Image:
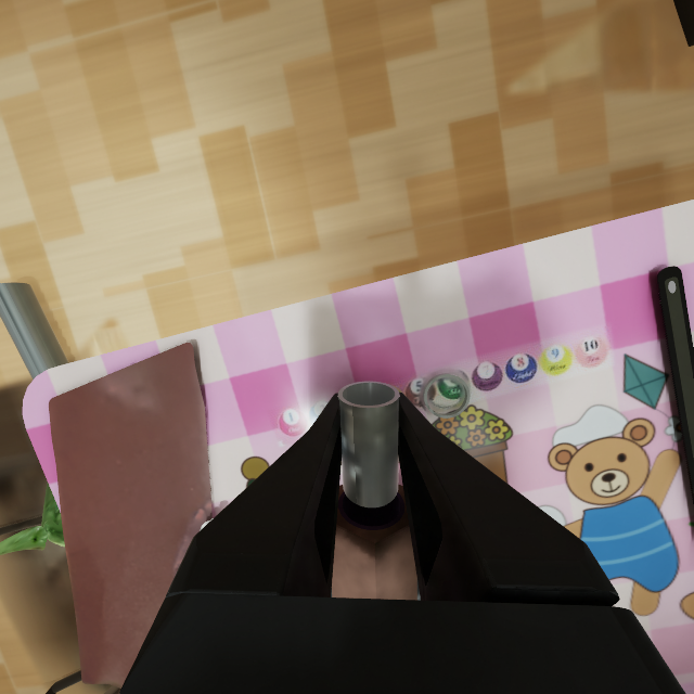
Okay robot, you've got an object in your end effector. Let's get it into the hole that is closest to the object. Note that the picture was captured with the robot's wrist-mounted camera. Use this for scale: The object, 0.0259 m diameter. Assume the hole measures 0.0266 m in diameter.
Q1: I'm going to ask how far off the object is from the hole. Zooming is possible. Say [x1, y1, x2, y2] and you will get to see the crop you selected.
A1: [240, 320, 480, 560]
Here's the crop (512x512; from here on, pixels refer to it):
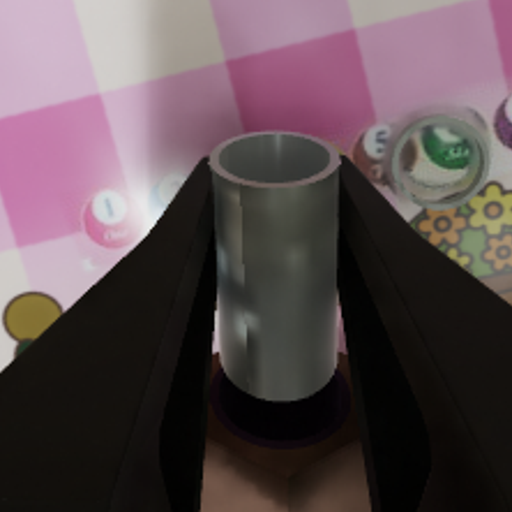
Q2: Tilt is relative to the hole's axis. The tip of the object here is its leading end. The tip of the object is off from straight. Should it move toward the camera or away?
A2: toward
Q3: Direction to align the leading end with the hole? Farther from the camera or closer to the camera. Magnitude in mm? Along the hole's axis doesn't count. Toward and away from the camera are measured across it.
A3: 3.5 mm closer
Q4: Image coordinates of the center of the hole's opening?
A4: (279, 390)
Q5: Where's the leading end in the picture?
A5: (278, 350)
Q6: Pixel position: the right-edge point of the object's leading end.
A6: (337, 352)
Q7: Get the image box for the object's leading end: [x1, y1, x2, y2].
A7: [220, 309, 337, 401]
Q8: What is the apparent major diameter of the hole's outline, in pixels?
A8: 123
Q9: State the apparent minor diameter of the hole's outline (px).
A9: 90
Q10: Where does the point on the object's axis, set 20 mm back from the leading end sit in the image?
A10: (276, 272)
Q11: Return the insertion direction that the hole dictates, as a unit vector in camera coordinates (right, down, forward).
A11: [0.03, 0.99, 0.12]
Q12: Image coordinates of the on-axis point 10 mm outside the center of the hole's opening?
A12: (278, 347)
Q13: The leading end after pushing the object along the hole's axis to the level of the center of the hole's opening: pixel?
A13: (278, 379)
